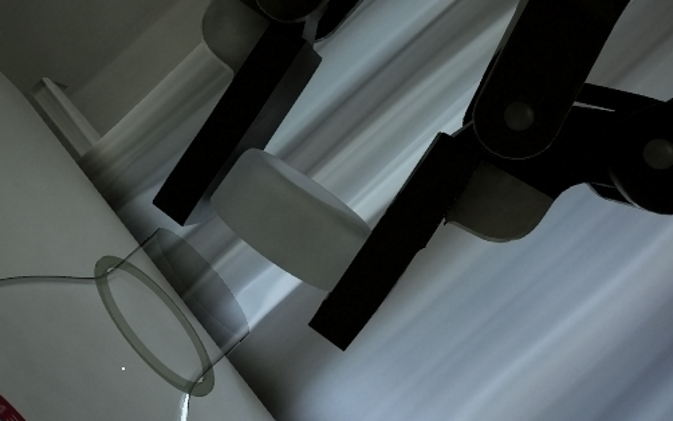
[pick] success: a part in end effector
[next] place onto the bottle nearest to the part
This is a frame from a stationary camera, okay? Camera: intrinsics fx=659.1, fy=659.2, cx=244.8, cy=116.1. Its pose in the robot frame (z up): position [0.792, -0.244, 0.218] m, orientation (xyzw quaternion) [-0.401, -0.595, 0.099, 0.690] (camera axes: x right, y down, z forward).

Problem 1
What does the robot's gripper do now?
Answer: Tilt the part's back end 13 deg down in the image and 5 deg away from the camera, pivoting on its leading end. Move the part 3 mm up in the image and 11 mm toward the camera. Then slide it straight on.

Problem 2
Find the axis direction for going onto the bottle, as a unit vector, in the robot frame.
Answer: [0.00, 0.00, -1.00]

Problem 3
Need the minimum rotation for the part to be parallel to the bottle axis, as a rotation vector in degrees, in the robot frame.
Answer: [-14, 3, 0]

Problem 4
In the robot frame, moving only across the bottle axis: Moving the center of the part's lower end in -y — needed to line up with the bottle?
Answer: Yes

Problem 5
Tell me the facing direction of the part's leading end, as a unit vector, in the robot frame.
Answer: [0.05, 0.24, -0.97]

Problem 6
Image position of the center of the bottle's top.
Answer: [203, 280]

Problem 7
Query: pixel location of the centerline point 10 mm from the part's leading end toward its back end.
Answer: [306, 196]

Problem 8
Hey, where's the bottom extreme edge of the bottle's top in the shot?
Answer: [249, 334]

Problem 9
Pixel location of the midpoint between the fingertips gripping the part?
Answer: [257, 267]

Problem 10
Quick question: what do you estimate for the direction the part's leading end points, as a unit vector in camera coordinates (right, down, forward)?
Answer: [-0.56, 0.82, 0.08]

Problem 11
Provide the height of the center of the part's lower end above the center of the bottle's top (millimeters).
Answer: 12 mm

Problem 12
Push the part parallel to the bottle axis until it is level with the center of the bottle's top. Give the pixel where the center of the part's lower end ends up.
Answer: [226, 285]

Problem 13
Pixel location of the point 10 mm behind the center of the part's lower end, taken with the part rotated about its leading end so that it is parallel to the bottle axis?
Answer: [316, 204]
